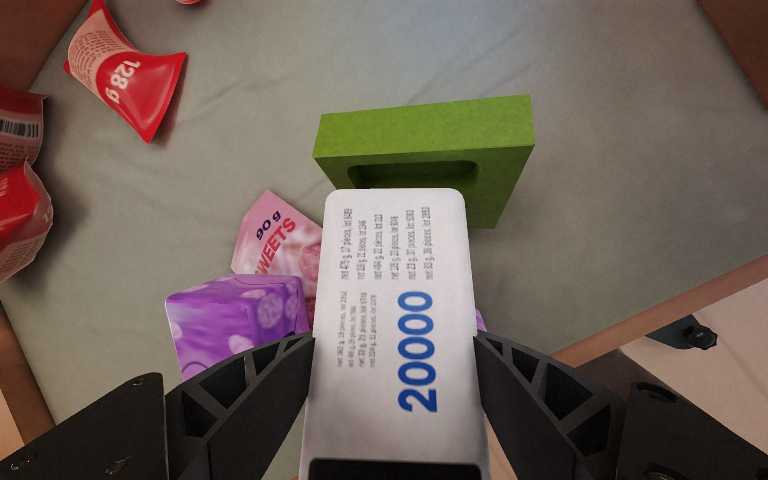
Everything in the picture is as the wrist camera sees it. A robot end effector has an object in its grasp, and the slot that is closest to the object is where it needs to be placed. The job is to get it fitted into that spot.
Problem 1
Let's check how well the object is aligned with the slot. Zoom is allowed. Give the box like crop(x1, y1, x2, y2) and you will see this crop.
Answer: crop(160, 10, 630, 480)
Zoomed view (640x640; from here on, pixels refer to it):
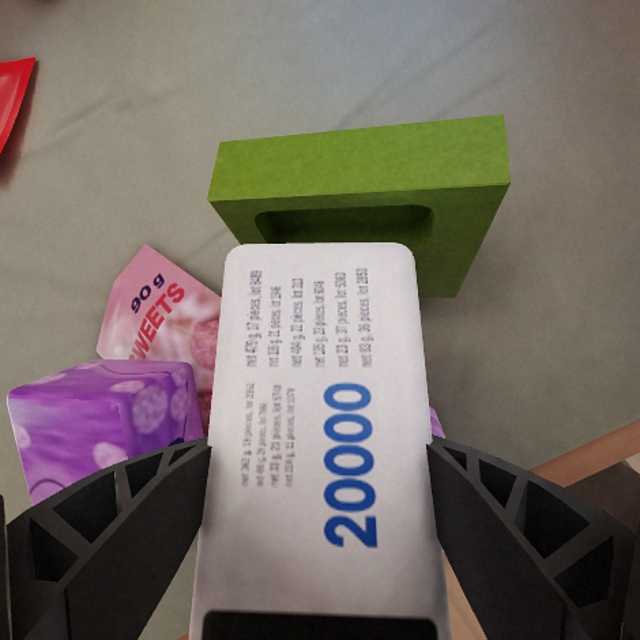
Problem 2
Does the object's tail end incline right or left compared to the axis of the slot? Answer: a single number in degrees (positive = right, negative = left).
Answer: 5
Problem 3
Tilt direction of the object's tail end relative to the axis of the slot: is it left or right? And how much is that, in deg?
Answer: 5° right
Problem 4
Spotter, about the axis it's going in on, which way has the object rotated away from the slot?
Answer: Clockwise
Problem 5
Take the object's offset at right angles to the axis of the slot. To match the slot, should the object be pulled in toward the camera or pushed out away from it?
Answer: Pushed out
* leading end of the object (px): (318, 253)
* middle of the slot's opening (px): (341, 230)
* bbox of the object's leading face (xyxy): [233, 238, 405, 266]
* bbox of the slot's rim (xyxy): [255, 205, 434, 249]
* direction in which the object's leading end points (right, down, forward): [0.01, -0.95, 0.33]
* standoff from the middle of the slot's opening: 14 mm
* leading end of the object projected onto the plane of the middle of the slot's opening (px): (322, 221)
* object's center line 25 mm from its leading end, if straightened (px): (312, 315)
